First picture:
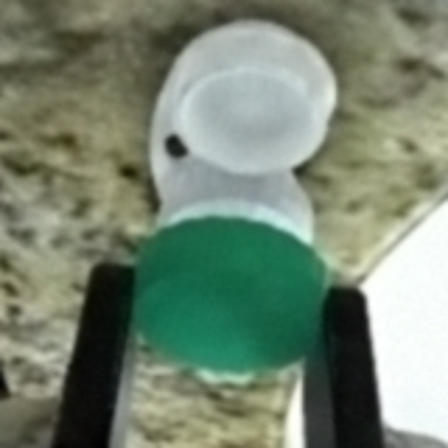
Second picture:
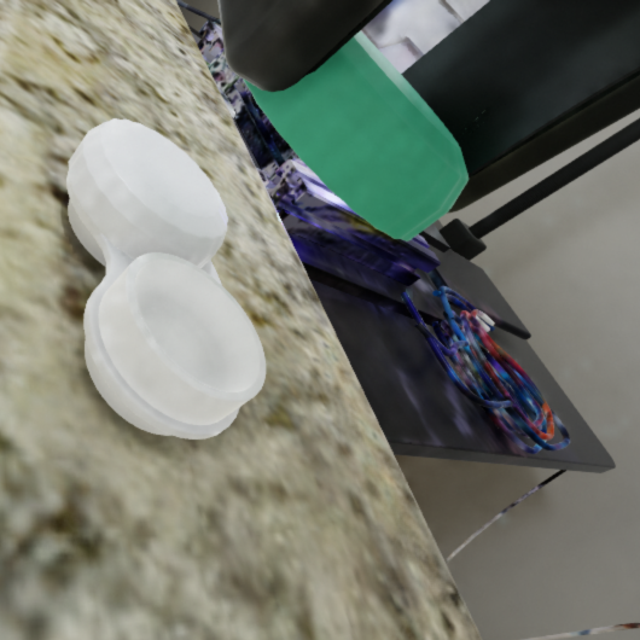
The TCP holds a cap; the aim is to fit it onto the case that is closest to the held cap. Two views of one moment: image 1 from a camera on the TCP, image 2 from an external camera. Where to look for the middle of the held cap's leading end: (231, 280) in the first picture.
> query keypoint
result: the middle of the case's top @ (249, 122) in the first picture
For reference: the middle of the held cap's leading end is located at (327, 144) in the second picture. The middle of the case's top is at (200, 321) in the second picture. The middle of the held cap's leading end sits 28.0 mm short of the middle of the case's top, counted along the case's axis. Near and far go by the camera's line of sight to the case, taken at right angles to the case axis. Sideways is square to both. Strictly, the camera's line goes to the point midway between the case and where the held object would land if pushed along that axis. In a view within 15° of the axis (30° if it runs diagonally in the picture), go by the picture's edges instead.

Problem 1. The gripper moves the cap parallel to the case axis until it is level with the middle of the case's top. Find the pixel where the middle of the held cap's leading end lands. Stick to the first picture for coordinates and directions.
(245, 155)
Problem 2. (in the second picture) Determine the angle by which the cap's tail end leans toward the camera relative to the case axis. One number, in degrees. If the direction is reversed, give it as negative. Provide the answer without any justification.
0
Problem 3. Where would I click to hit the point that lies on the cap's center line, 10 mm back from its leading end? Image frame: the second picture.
(395, 79)
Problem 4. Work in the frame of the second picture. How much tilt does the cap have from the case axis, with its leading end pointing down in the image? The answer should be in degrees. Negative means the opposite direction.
-1
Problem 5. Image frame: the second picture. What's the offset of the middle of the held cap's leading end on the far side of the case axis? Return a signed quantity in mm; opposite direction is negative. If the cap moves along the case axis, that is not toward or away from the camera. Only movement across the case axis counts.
6
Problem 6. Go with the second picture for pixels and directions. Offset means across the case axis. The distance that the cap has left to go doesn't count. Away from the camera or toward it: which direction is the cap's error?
Away from the camera.
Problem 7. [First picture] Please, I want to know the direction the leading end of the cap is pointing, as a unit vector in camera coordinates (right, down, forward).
[0.11, -0.80, 0.59]
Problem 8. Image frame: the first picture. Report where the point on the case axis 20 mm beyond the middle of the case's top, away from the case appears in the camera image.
(239, 208)
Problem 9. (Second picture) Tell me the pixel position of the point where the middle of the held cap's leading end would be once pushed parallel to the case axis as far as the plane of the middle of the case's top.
(188, 280)
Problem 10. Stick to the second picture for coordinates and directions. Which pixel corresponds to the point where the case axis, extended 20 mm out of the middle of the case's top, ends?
(301, 231)
